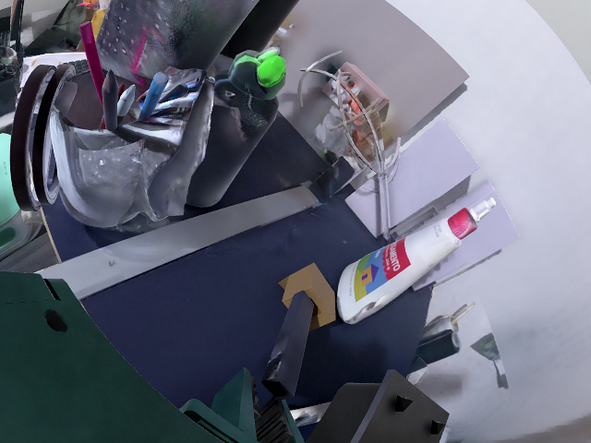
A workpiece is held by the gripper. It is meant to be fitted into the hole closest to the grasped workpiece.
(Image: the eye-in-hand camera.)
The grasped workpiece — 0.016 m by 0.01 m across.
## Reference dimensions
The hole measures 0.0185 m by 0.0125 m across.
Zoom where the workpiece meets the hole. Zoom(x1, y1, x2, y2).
zoom(260, 230, 380, 350)
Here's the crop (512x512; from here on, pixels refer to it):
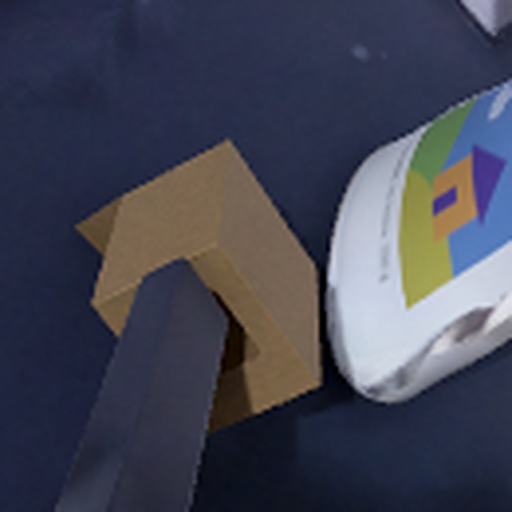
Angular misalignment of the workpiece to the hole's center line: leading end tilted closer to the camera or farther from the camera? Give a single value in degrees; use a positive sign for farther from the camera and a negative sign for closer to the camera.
3
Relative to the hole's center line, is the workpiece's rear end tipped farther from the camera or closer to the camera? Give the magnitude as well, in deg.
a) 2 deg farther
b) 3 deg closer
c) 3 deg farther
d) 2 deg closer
b
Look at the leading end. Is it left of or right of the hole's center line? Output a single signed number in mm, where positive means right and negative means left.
-5.1
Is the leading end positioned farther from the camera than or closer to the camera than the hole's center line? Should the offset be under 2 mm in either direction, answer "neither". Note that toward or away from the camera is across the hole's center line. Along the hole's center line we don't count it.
Closer
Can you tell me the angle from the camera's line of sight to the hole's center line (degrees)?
36
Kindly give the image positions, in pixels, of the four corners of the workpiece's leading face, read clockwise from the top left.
[139, 275], [185, 252], [232, 320], [185, 341]
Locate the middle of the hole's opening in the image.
[209, 334]
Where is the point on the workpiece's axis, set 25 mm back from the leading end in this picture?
[164, 374]
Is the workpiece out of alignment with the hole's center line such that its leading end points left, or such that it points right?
Right
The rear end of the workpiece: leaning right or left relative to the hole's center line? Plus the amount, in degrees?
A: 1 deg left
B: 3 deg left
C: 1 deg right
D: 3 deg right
B
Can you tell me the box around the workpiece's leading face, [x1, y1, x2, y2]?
[139, 252, 232, 341]
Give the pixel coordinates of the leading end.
[185, 298]
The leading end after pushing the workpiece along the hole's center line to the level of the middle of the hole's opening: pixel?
[186, 293]
